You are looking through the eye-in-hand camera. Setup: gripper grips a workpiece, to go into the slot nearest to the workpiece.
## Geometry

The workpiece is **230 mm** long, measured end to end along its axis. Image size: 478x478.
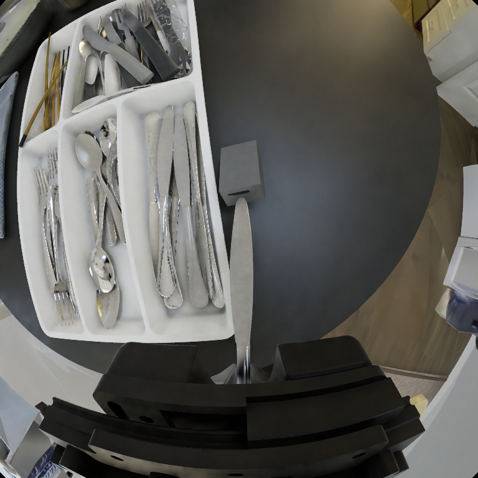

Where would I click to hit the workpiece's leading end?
(241, 197)
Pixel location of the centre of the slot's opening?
(238, 193)
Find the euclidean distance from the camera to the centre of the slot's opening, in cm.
18.9 cm
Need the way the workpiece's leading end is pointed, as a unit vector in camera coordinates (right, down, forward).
[-0.01, -0.95, 0.32]
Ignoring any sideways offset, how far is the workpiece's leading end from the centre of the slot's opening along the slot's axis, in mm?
2 mm
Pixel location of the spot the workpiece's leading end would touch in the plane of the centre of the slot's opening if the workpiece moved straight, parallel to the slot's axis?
(241, 195)
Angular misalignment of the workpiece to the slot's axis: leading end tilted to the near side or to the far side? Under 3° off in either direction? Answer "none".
near side
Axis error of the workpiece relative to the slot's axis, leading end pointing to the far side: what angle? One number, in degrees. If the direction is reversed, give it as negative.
-8.7
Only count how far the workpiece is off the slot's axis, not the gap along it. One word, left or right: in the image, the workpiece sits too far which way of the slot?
right
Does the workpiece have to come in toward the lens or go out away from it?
in
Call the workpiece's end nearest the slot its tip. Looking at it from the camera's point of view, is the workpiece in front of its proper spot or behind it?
behind
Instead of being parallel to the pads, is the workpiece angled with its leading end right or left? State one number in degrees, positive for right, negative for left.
1.4
